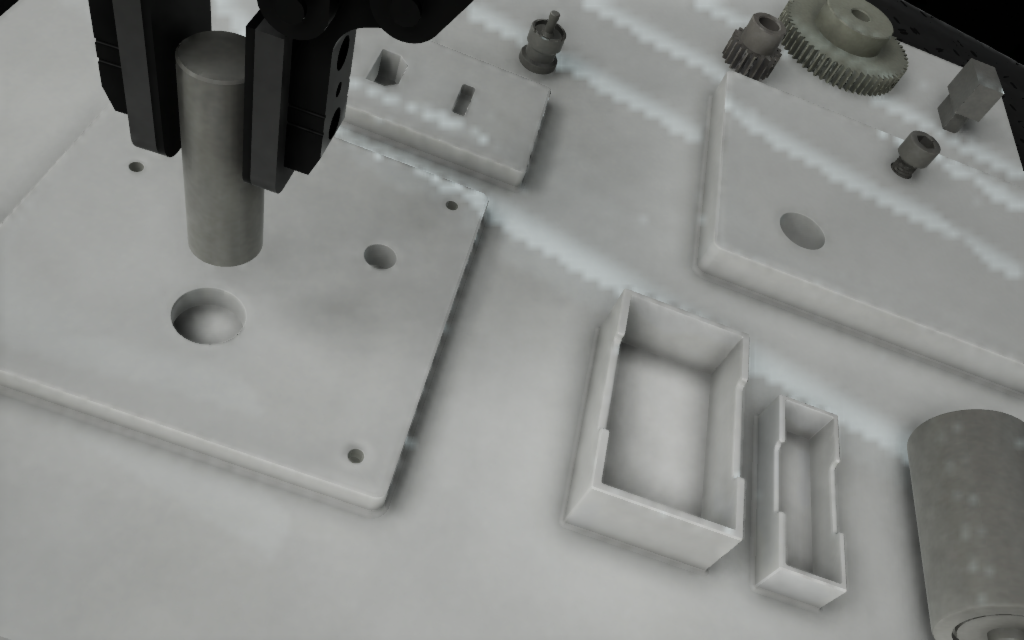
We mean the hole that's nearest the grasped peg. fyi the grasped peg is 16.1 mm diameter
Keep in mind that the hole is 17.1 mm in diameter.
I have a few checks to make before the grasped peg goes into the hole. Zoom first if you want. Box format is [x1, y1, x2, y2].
[0, 0, 480, 480]
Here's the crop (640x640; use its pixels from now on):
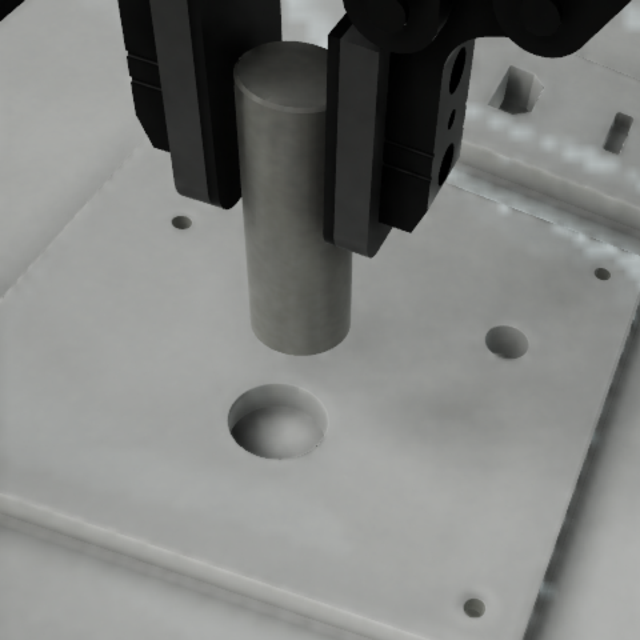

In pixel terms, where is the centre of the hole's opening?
[278, 420]

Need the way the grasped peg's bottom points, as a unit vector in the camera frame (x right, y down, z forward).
[-0.23, 0.62, 0.75]

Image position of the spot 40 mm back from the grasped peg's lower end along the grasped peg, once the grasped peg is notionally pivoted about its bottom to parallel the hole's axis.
[312, 137]

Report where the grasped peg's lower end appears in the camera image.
[301, 322]

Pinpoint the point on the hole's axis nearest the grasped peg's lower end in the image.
[282, 329]

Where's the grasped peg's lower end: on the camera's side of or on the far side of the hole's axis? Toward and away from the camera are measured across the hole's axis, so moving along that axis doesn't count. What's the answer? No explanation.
far side

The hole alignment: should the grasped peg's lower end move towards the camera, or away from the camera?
towards

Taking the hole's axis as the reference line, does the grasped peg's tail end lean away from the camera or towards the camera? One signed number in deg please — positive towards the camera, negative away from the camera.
-2.0

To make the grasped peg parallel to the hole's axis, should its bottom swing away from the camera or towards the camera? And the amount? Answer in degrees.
away, 2.0°

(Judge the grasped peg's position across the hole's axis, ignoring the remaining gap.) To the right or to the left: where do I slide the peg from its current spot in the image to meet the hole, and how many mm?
To the left, 2.9 mm

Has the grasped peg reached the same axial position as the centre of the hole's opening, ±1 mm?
no

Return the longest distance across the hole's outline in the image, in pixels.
99 px

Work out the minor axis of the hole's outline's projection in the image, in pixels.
74 px

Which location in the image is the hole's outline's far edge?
[280, 383]

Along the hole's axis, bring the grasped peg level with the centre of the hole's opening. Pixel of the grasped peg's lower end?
[295, 412]

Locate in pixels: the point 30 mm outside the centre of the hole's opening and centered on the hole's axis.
[283, 311]

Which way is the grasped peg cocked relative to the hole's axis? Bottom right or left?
right

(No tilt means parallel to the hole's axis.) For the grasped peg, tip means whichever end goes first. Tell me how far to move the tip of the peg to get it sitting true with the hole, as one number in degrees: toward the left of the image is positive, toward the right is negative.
3.0°
